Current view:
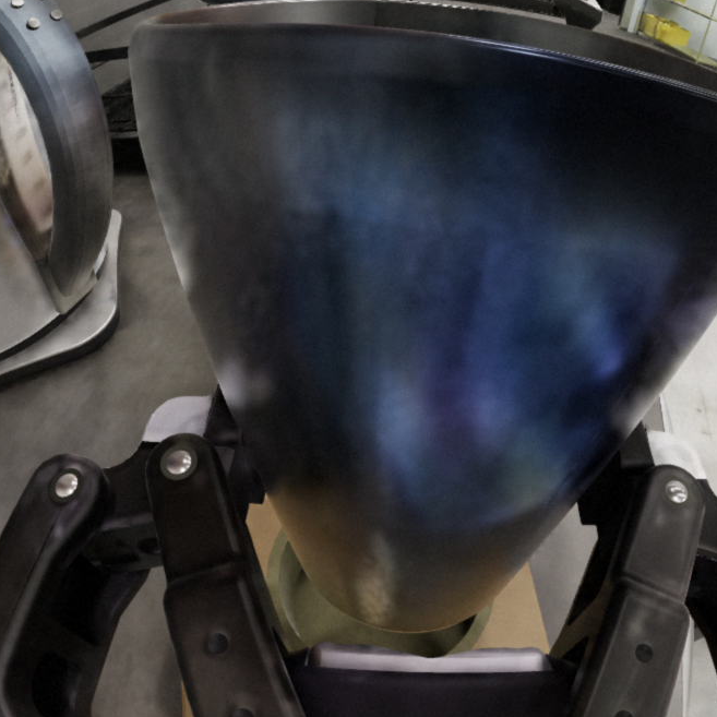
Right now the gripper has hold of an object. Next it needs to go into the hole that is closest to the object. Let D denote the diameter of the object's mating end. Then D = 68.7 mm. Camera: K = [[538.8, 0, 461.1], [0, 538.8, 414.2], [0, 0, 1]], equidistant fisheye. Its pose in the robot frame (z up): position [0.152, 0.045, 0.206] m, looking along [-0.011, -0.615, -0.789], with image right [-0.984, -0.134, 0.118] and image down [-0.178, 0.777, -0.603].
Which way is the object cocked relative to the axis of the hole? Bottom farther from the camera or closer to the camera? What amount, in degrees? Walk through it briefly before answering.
Bottom at (406,536)
50 mm back along its center line: (421,409)
If it were straight, that would be at (414,434)
The difference has a component of 26.0 px farther from the camera
At about 3.91 px/mm, that's 26.0 / 3.91 = 6.6 mm
Its tail end leans asin(6.6 / 50) = 8° that way, so its bottom points closer to the camera
Answer: Closer, 8°
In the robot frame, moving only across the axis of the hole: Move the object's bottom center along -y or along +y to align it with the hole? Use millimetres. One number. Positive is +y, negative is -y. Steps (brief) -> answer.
Move right ≈ -7.9 mm, along [-0.98, -0.18, 0.00]
Move farther from the camera ≈ 1.2 mm, along [0.18, -0.98, 0.00]
y: -7.9 × -0.18 + 1.2 × -0.98 = 0.2 mm
Answer: 0.2
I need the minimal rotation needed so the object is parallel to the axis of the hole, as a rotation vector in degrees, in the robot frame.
[-8, 0, 0]
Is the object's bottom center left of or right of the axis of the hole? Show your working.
Bottom at (406,536), hole at (380,575)
Gap along the axis ≈ 35.5 mm
Pushed straight in, it lands at (403,578)
Its miss has a component of 23.4 px right
Scale that way ≈ 2.95 px/mm
Offset = 23.4 / 2.95 = 7.9 mm
Answer: Right
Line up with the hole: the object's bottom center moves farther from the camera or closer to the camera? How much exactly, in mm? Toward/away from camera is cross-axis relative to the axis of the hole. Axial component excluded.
Farther, 1.2 mm
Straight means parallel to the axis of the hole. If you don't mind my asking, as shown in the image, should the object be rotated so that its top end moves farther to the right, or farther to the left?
Its top end should move 2° farther to the left.
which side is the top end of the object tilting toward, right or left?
right
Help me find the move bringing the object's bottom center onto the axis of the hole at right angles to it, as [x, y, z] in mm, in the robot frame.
[8.0, 0.3, 0.0]
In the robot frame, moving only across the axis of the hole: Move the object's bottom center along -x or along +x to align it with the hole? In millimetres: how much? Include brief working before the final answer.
Move right ≈ -7.9 mm, along [-0.98, -0.18, 0.00]
Move farther from the camera ≈ 1.2 mm, along [0.18, -0.98, 0.00]
x: -7.9 × -0.98 + 1.2 × 0.18 = 8.0 mm
Answer: +x, 8.0 mm
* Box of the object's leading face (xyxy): [300, 456, 510, 635]
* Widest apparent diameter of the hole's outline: 204 px
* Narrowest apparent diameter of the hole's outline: 189 px
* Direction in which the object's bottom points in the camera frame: [-0.14, 0.70, 0.70]
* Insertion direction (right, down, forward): [-0.12, 0.60, 0.79]
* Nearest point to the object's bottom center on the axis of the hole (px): (378,532)
